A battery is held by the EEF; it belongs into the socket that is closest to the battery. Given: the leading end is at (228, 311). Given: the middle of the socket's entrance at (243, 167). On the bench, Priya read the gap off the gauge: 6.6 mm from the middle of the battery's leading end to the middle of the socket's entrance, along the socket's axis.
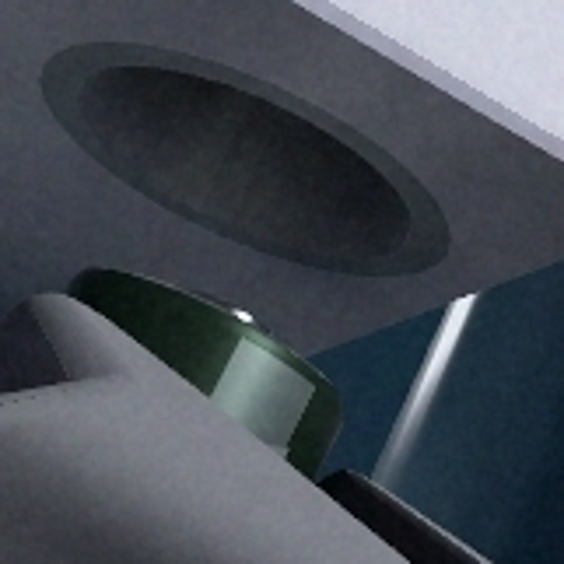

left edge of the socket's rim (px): (77, 92)
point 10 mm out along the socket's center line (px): (157, 357)
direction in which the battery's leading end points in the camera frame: [0.43, -0.86, 0.26]
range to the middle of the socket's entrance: 10.0 cm
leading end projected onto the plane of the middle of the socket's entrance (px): (283, 187)
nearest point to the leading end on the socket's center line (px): (187, 291)

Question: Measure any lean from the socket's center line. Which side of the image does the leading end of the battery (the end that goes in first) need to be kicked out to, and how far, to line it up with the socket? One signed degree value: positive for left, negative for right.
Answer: 4°

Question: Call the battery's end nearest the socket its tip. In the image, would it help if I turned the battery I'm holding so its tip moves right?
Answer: No

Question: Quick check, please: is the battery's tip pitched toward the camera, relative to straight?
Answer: Yes

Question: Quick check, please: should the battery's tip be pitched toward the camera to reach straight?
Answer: No

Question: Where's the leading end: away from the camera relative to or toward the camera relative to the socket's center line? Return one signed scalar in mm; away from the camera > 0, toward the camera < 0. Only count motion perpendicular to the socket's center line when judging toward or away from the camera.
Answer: 0

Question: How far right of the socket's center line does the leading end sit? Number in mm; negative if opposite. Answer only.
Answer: +2

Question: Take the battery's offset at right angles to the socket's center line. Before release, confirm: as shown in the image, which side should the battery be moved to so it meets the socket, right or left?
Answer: Left
